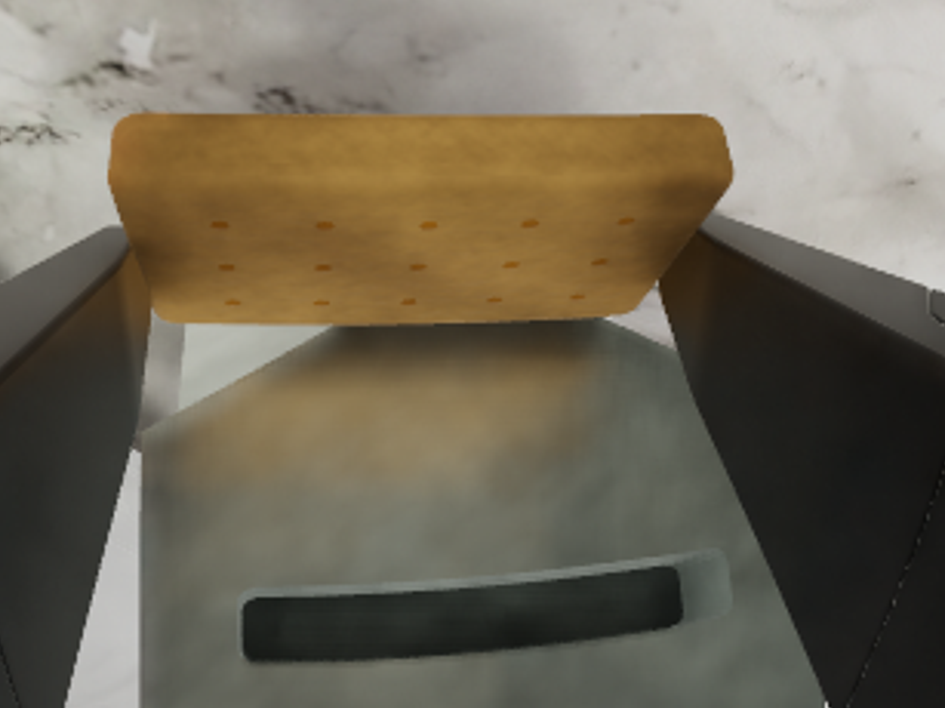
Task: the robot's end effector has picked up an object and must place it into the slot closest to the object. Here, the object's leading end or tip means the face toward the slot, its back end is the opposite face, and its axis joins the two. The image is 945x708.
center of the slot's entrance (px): (496, 613)
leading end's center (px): (400, 299)
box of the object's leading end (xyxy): [159, 264, 630, 327]
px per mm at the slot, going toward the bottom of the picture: 8.2
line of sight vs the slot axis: 12°

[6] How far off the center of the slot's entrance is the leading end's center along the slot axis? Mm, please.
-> Can't tell exactly when looking along the axis: probably 0 to 13 mm. A side view would settle it.
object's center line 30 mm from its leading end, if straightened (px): (436, 184)
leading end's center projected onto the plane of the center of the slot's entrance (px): (392, 321)

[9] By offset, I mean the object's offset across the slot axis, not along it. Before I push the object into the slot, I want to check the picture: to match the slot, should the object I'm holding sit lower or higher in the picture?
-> lower
